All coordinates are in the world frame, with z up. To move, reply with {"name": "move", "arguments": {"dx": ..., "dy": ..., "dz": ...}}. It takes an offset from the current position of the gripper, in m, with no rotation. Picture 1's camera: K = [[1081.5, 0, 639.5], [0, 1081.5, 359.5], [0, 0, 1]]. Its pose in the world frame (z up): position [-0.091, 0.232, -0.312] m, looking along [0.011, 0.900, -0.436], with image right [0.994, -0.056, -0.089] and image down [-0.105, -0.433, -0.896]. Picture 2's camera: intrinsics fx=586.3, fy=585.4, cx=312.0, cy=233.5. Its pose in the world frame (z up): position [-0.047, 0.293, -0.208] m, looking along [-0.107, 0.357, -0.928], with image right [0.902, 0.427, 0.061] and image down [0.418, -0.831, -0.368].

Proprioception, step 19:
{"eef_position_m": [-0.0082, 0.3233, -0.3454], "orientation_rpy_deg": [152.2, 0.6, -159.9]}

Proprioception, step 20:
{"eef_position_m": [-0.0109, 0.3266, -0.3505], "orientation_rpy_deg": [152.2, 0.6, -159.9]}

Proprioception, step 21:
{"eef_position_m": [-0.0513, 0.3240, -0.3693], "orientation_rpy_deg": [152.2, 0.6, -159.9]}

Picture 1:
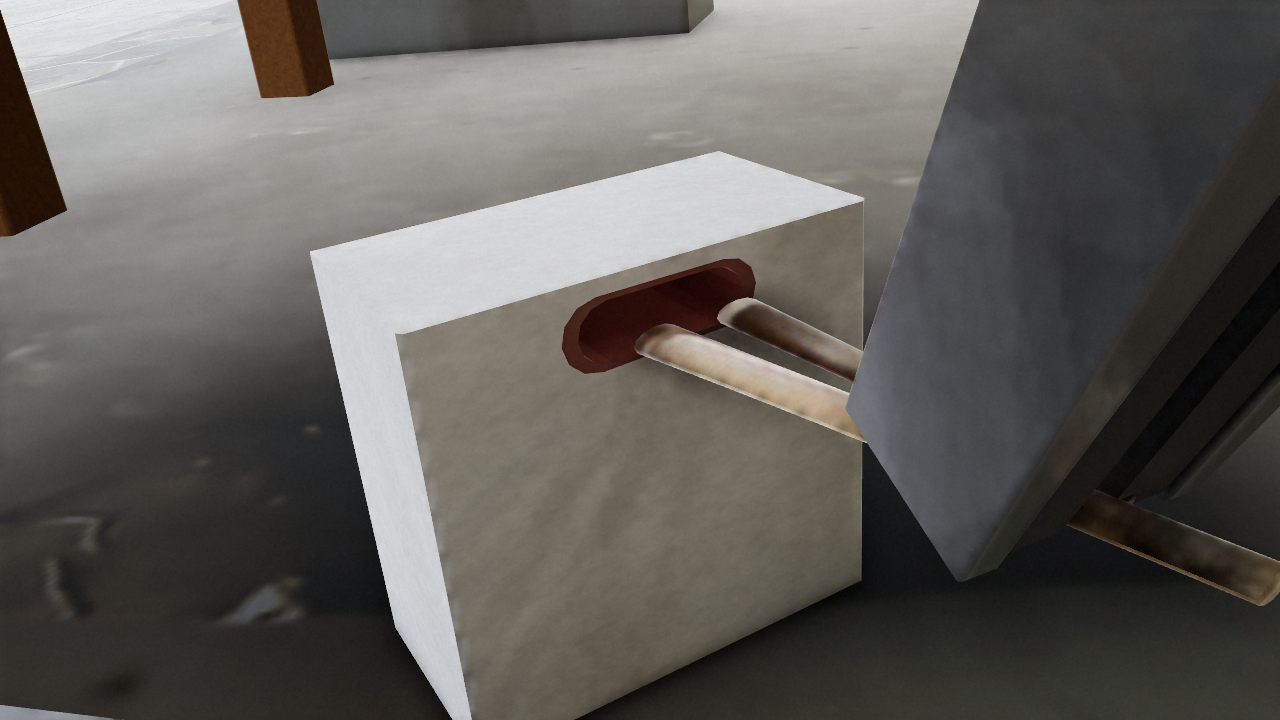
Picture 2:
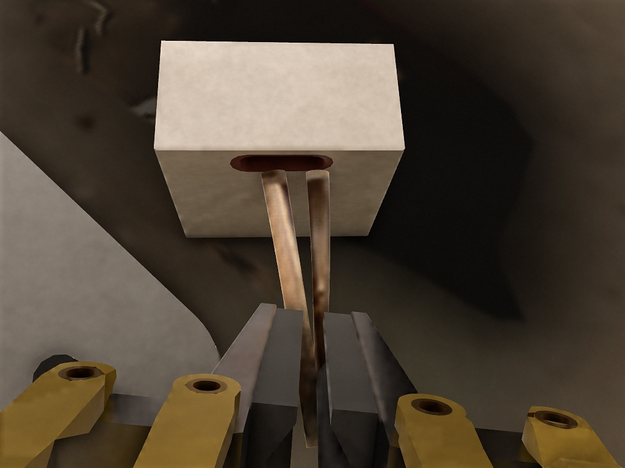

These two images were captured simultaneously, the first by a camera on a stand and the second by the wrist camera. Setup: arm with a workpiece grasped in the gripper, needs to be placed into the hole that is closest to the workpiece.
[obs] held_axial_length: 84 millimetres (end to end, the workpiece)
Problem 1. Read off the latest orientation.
[152.2, 0.6, -159.9]
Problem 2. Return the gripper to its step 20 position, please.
{"name": "move", "arguments": {"dx": 0.0404, "dy": 0.0026, "dz": 0.0188}}
